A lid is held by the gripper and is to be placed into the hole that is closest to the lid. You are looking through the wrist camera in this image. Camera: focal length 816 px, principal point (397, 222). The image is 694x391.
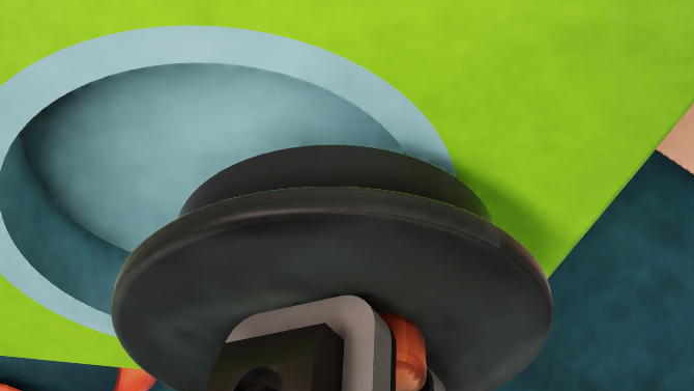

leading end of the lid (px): (337, 248)
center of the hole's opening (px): (220, 224)
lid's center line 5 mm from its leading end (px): (337, 276)
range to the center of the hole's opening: 12.9 cm
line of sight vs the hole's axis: 50°
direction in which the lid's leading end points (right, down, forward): [-0.03, -0.81, 0.59]
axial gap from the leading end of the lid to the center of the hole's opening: 4.4 mm
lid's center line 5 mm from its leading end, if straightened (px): (339, 274)
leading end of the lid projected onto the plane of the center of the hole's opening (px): (336, 227)
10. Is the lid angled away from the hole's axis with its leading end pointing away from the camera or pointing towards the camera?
towards
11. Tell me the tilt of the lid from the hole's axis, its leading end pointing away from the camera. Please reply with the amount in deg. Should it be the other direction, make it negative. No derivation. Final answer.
-4
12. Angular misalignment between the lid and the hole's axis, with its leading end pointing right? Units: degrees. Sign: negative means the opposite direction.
+3
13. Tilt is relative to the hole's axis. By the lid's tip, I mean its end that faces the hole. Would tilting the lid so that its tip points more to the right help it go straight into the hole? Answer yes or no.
no
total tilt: 5°
